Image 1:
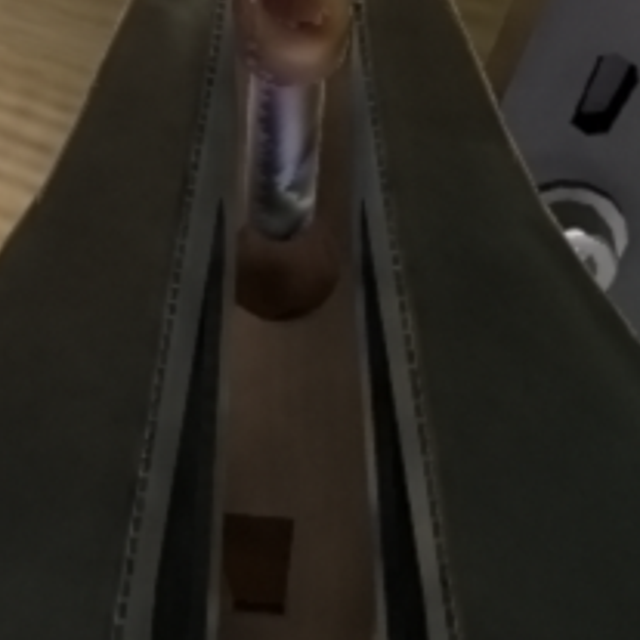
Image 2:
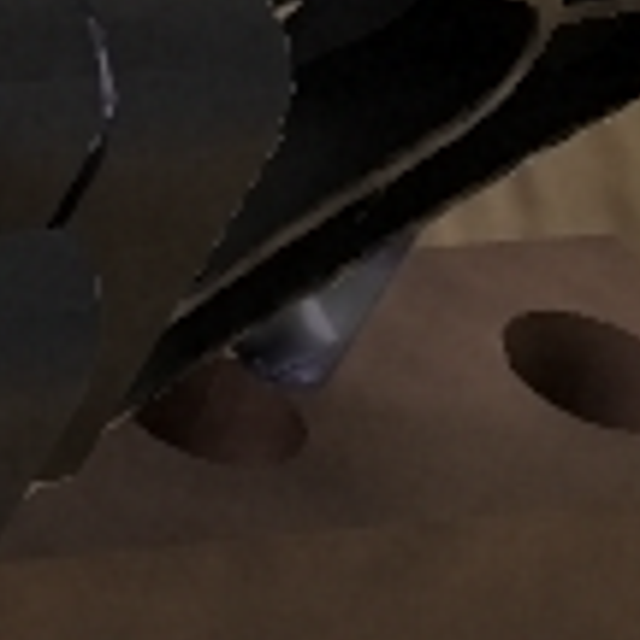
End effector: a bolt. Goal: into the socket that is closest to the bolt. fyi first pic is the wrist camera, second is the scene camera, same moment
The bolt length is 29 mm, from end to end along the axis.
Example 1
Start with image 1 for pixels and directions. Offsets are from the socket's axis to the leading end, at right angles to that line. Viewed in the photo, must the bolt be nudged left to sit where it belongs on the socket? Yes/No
Yes
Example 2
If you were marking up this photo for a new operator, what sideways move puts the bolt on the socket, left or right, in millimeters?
Left, 1 mm
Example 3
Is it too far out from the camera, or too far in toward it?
Too far out from the camera, 3 mm.
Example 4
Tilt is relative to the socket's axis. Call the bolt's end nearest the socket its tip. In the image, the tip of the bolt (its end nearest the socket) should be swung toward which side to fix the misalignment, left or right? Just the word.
right
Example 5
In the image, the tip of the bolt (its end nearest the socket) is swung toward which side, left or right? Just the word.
left
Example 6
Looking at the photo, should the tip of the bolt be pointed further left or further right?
It should be pointed further right.
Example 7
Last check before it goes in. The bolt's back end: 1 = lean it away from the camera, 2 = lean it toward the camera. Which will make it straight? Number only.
1
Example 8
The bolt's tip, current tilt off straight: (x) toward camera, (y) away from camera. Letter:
y
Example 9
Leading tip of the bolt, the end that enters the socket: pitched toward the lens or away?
Away
